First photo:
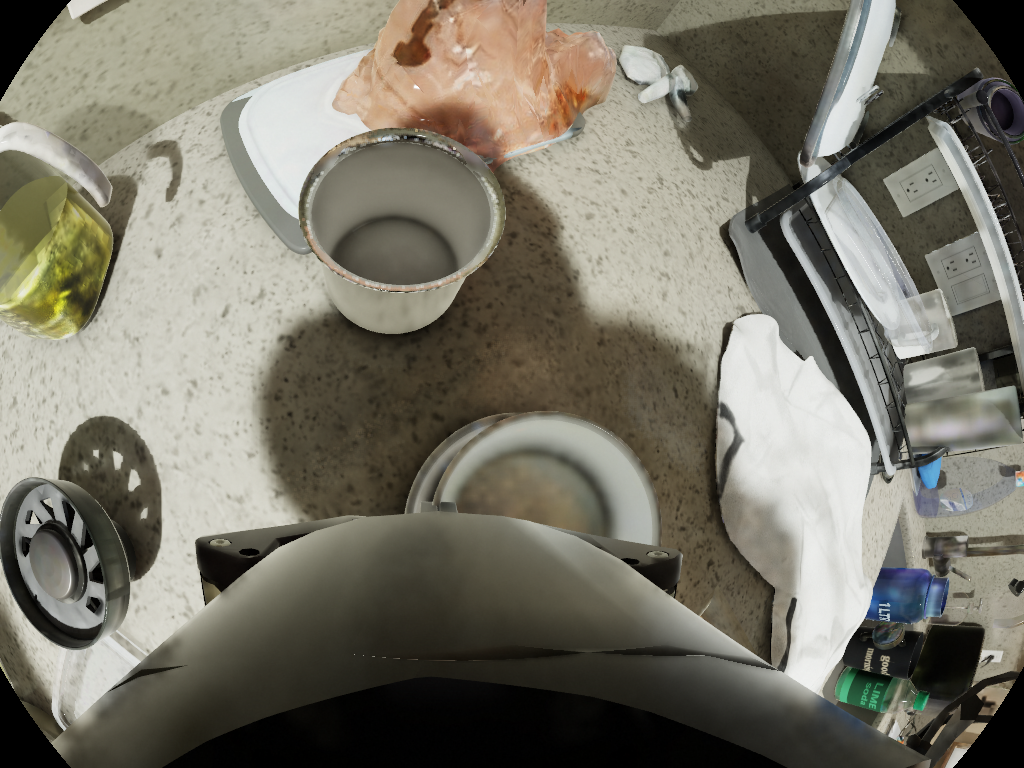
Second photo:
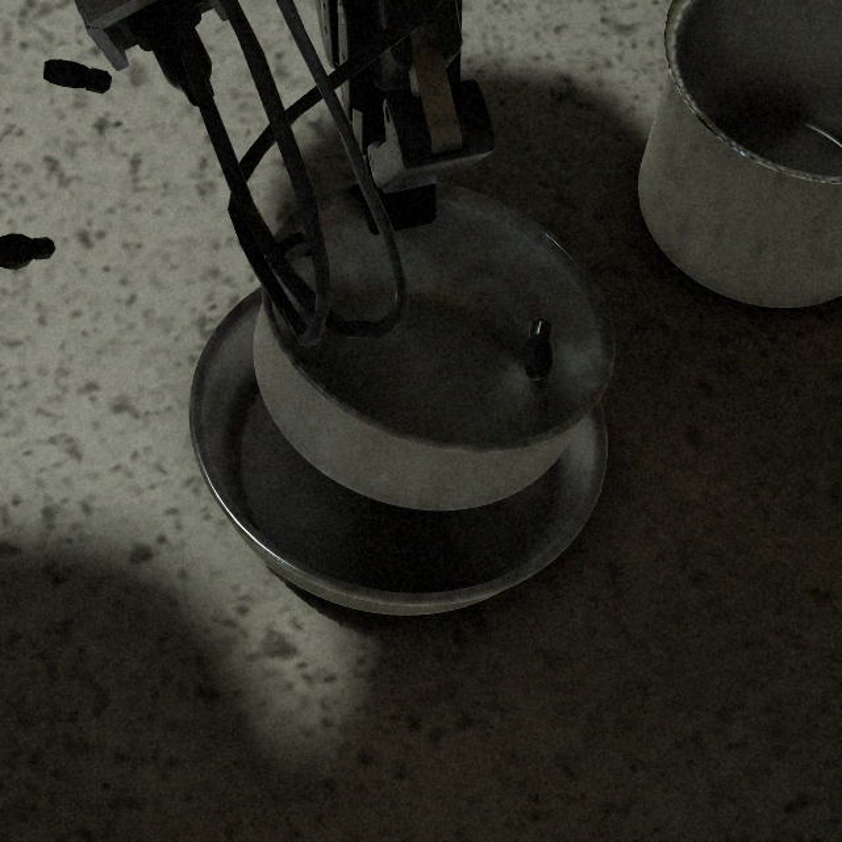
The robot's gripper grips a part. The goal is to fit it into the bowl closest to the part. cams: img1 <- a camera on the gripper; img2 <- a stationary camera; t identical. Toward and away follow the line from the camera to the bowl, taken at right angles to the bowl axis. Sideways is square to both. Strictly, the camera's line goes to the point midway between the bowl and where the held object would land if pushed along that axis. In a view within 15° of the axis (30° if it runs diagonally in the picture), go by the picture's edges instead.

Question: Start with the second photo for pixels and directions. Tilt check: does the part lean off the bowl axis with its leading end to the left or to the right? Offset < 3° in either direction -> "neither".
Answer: Left

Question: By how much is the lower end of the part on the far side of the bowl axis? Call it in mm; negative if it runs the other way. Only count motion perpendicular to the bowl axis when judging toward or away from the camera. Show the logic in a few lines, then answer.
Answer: The second photo: leading end at (405, 399), bowl at (400, 421)
The first photo: leading end at (530, 531), bowl at (523, 528)
Let g be the gap along the axis, d the offset away from the second photo's camera, and s the offset to the right in the second photo
s ≈ -0.2 mm
In the second photo it looks 7.1 mm out along the axis: 0.58 g + 0.82 d = 7.1
In the first photo it looks 4.1 mm out along the axis: 0.38 g - 0.92 d + 0.1 s = 4.1
Solving: g = 11.7 mm, d = 0.4 mm
=> +0.4

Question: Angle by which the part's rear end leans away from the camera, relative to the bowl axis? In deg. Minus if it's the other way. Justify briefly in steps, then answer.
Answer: If it were straight, the part would be seen about 36° from end-on
It's seen about 44° from end-on
Its rear end leans 44 - 36 = 8° further from the camera, so its leading end points nearer to the camera
=> +8
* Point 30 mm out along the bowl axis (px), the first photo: (544, 536)
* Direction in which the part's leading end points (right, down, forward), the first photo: [-0.24, 0.34, 0.91]
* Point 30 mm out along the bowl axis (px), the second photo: (414, 367)
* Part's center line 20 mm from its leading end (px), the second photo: (422, 357)
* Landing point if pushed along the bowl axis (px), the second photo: (400, 420)
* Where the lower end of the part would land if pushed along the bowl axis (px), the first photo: (522, 528)

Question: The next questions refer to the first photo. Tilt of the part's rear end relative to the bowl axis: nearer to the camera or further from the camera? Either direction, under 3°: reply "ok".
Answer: Nearer
